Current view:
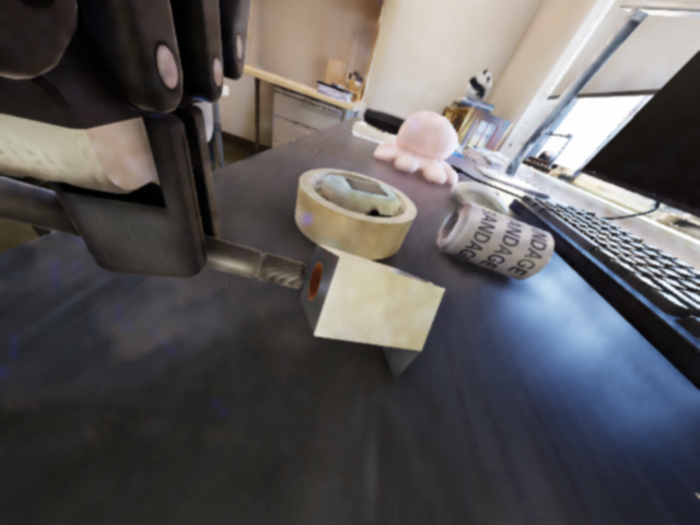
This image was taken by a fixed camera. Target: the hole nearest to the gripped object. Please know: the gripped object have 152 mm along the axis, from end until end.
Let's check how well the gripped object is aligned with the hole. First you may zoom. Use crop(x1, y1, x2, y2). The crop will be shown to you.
crop(190, 220, 340, 370)
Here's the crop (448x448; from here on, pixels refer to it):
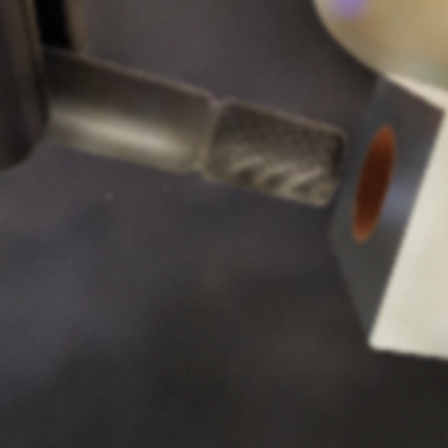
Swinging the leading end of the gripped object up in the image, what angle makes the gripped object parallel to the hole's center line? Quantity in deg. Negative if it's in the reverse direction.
0.8
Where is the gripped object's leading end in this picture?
(335, 169)
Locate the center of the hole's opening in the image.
(372, 182)
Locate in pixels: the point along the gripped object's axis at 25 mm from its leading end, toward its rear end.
(97, 106)
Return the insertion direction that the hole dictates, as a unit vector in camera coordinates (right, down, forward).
[0.88, 0.27, 0.39]
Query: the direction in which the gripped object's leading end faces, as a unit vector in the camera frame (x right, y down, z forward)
[0.88, 0.28, 0.38]
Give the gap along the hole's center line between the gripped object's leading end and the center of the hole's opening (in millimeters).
4.6 mm
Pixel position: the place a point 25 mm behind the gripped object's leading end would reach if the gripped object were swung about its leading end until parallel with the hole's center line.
(95, 109)
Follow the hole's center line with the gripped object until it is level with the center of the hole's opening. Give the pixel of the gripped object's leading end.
(373, 178)
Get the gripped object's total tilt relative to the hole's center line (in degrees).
1.0 degrees
